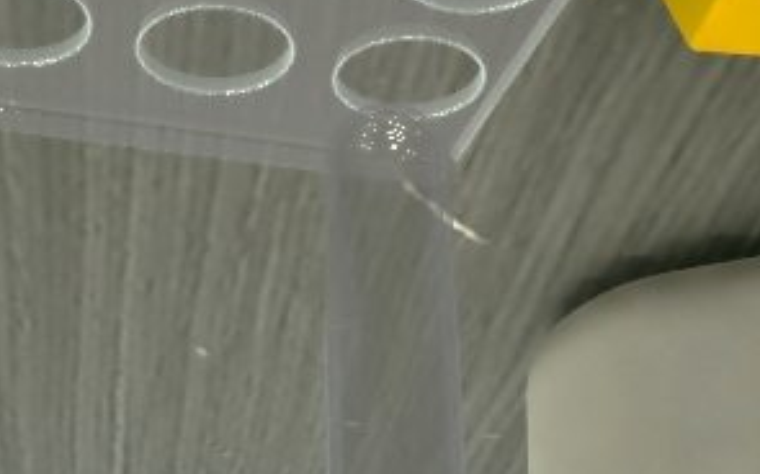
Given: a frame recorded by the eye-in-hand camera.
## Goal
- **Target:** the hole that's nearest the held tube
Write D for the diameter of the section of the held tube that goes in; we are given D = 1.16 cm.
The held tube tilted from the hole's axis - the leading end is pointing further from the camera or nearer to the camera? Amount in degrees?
3° further

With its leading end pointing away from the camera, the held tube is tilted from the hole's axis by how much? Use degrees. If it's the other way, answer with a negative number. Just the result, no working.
3

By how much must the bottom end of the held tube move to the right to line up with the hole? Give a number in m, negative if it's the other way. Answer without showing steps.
0.0023

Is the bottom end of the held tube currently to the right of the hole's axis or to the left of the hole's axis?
Left

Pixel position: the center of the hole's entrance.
[409, 81]

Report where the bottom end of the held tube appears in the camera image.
[385, 113]

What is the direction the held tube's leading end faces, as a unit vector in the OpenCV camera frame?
[-0.03, -0.89, 0.45]

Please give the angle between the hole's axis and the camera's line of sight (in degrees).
58

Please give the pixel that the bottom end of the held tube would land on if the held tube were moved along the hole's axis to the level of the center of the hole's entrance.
[384, 82]

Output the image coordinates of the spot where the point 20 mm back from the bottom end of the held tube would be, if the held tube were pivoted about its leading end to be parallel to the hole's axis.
[392, 306]
